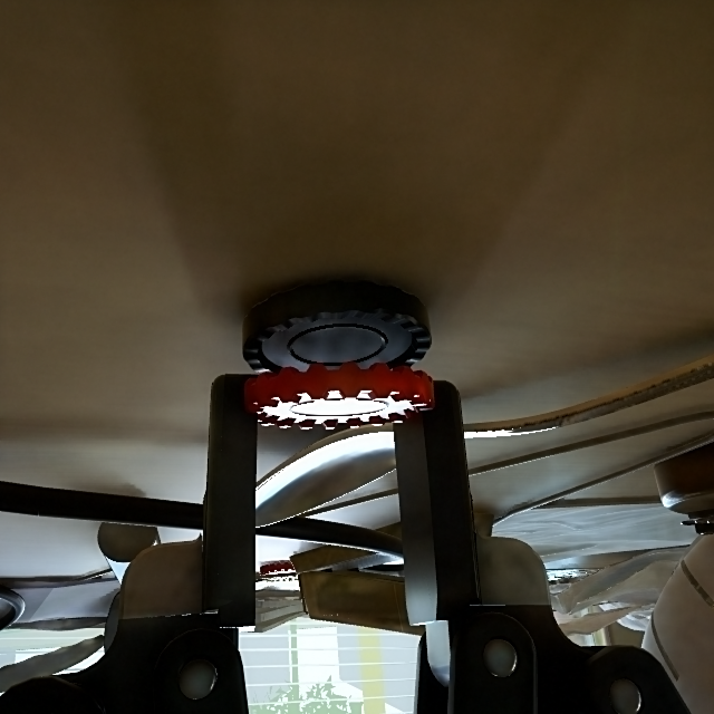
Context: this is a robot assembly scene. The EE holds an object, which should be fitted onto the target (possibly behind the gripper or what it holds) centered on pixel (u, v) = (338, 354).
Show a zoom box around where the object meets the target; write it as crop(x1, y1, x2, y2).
crop(210, 190, 520, 500)
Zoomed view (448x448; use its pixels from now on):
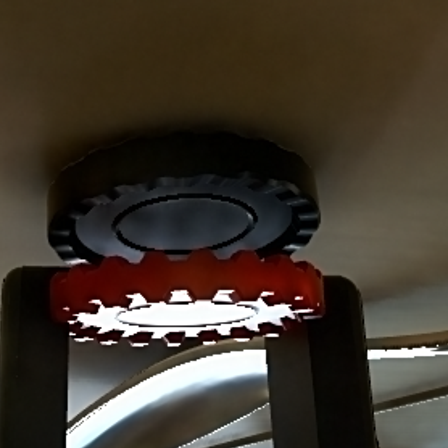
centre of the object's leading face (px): (185, 280)
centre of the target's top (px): (185, 237)
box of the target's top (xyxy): [47, 175, 321, 286]
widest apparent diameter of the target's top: 274 px
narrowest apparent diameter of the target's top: 109 px
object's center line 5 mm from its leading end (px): (186, 322)
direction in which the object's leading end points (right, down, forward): [-0.04, -0.97, 0.24]
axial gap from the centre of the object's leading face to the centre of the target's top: 0.47 cm
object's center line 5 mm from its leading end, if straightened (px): (188, 321)
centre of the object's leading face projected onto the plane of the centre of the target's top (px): (182, 243)
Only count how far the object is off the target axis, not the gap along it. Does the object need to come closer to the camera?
Yes.
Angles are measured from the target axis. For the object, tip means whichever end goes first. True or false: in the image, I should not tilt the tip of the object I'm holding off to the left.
False
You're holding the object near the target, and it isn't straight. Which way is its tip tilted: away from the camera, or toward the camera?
toward
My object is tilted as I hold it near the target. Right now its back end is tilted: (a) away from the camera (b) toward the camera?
a
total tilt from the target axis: 9°
